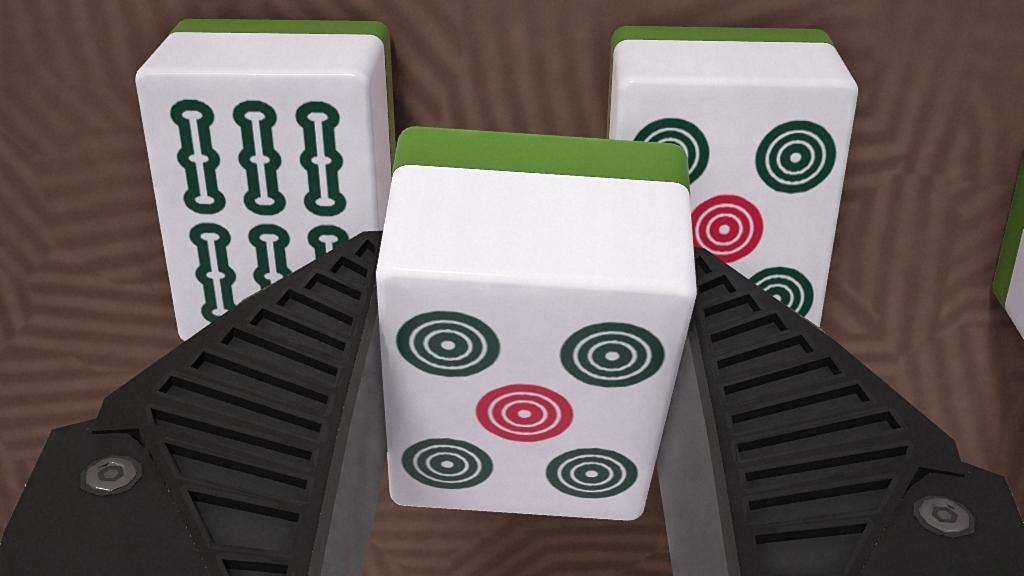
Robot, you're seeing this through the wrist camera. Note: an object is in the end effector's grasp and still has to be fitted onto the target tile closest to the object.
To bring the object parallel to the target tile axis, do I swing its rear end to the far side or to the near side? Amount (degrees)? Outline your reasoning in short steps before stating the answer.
If it were straight, the object would be seen about 30° from end-on
It's seen about 47° from end-on
Its rear end leans 47 - 30 = 17° to the far side, so its leading end points to the near side
So: near side, 17°

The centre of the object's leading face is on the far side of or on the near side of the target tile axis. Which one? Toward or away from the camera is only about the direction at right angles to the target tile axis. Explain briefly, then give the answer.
Leading end at (532, 266), target tile at (724, 229)
Gap along the axis ≈ 23.5 mm
Pushed straight on, it lands at (535, 192)
Its miss has a component of 58.8 px to the near side
Scale that way ≈ 5.7 px/mm
Offset = 58.8 / 5.7 = 10.3 mm
So: near side

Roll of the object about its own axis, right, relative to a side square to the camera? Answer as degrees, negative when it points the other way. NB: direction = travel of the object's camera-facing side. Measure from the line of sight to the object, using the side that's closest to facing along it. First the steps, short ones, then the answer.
Across its leading end, its midline runs from (403, 258) to (661, 275)
Square to the camera, that would run from (403, 260) to (661, 273)
So it's rolled about 1° right
So: 1

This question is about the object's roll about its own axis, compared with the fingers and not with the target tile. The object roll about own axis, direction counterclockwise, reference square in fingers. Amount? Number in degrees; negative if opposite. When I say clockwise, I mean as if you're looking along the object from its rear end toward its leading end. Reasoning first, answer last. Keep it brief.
Across its leading end, its midline runs from (403, 258) to (661, 275)
Square in the fingers, that would run from (403, 258) to (661, 274)
So it's rolled about 1° clockwise
So: -1

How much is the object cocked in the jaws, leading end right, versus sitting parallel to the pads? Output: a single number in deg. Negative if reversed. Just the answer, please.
1

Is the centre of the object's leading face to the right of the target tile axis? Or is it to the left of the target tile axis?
left

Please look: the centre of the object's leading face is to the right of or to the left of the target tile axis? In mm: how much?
left, 28.5 mm

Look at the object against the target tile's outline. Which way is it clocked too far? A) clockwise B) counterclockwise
A

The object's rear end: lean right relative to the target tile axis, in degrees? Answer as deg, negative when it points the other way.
-3

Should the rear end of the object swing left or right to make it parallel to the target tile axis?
right

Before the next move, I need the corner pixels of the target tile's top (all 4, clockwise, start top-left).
(618, 76), (863, 81), (816, 362), (603, 357)

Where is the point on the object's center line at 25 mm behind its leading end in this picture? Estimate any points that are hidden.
(525, 413)

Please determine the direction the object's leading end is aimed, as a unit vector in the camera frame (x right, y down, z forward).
[0.05, -0.74, 0.67]

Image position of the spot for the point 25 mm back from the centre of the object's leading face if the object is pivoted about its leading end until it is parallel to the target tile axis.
(528, 369)
